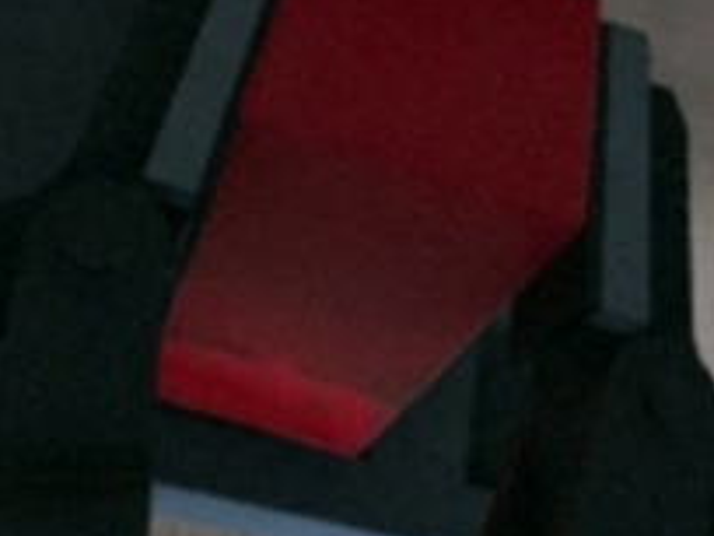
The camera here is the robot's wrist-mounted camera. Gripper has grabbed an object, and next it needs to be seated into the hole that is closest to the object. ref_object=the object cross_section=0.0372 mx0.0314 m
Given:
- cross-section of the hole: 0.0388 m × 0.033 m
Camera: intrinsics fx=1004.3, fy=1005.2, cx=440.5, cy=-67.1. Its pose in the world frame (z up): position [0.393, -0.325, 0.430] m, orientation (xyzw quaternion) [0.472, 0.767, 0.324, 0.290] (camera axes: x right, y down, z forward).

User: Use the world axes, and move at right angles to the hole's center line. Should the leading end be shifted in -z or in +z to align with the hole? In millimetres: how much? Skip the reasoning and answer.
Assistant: -z, 1 mm
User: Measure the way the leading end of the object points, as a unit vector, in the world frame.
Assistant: [0.99, 0.09, 0.08]
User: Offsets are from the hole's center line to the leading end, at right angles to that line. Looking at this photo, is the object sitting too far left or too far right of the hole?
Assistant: It's sitting too far left.
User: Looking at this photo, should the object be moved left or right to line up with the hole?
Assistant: It should be moved right.
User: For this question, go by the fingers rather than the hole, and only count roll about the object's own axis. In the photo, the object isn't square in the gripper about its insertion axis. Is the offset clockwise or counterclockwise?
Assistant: Clockwise
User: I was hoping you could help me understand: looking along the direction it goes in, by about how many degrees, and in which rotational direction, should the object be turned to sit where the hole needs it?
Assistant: 3° counterclockwise
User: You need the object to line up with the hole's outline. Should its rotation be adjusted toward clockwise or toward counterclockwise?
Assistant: It should be adjusted toward counterclockwise.
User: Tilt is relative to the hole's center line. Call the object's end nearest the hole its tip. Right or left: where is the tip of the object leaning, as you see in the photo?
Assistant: right
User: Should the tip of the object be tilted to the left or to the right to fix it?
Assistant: The tip should be tilted to the left.
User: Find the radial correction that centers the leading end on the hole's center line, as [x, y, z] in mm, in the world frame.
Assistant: [0.0, 2.0, -1.3]
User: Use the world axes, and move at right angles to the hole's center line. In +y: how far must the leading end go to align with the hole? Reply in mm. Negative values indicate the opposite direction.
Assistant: 2
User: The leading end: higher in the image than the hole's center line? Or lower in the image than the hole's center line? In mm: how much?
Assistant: Lower, 1 mm
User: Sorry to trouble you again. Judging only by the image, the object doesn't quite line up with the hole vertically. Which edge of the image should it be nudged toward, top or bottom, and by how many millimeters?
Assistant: Top, 1 mm
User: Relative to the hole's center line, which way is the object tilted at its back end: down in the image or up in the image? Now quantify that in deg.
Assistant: Up, 5 deg
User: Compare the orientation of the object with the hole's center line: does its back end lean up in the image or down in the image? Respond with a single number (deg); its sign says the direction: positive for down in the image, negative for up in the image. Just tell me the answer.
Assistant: -5
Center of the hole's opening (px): (285, 334)
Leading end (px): (276, 335)
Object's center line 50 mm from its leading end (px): (347, 214)
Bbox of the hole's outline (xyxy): [149, 216, 400, 460]
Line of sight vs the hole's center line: 20 deg
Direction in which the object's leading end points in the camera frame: [-0.31, 0.63, 0.71]
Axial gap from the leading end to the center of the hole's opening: 3 mm
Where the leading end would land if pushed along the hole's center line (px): (272, 339)
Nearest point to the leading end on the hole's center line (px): (289, 331)
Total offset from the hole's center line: 2 mm
